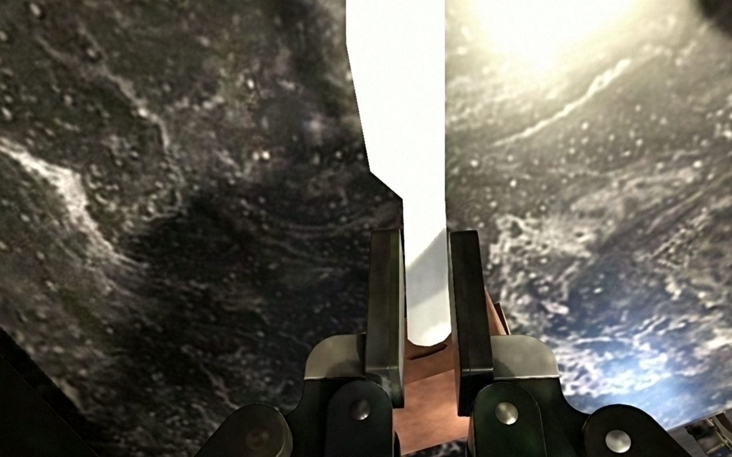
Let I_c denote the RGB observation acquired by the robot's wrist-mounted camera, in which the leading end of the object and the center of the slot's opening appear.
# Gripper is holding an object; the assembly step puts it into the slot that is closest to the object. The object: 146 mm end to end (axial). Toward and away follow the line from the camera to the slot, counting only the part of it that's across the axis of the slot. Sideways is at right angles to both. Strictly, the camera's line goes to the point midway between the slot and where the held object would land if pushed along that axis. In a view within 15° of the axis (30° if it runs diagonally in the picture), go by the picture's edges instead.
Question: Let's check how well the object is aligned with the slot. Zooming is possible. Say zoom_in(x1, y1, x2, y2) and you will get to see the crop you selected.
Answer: zoom_in(290, 230, 450, 390)
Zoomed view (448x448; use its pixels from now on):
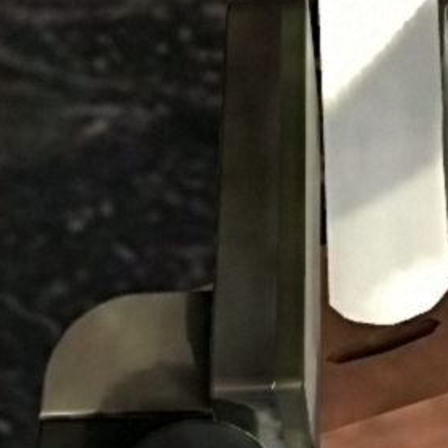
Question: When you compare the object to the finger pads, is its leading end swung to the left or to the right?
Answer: right
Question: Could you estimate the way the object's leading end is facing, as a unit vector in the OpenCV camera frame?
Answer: [0.13, 0.61, 0.78]
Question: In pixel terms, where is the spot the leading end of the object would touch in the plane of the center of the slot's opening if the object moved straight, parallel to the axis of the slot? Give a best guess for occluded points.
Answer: (415,353)
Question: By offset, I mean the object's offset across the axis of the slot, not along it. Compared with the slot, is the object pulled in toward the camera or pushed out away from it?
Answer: Pulled in
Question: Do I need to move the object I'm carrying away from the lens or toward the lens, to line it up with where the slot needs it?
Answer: I need to move it away from the lens.
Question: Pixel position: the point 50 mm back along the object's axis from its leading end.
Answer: (368,47)
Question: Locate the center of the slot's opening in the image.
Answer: (383,342)
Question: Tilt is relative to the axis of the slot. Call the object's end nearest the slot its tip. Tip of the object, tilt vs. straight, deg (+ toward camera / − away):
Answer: -11.8°
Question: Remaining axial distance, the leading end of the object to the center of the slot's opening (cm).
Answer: 0.8 cm
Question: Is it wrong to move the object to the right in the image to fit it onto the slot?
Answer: Yes
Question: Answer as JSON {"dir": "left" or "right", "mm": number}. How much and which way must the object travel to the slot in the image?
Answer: {"dir": "left", "mm": 2}
